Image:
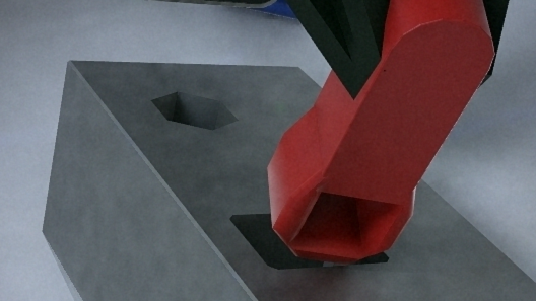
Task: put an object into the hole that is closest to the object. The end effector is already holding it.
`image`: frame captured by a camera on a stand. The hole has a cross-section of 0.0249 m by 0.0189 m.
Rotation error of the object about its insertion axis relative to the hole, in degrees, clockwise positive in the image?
+16.3

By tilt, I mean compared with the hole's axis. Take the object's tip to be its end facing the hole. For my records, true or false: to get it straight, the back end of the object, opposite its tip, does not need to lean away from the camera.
False

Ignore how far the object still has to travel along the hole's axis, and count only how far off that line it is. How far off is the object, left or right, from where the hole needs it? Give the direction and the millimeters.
0.9 mm right

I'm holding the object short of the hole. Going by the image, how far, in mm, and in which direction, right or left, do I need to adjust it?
0.9 mm, left

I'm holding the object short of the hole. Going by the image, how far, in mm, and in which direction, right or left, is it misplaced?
0.9 mm, right

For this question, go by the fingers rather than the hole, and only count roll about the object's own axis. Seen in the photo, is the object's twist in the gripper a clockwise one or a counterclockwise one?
It's a clockwise twist.

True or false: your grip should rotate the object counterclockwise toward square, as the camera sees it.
True

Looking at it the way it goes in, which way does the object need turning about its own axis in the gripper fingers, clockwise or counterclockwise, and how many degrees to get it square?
11.3° counterclockwise

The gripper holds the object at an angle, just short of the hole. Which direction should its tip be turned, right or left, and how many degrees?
Right, 10.1 degrees

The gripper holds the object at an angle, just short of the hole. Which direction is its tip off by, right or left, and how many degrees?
Left, 10.1 degrees

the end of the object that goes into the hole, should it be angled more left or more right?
right

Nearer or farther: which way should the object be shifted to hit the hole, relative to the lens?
Farther

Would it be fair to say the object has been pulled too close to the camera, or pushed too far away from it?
pulled
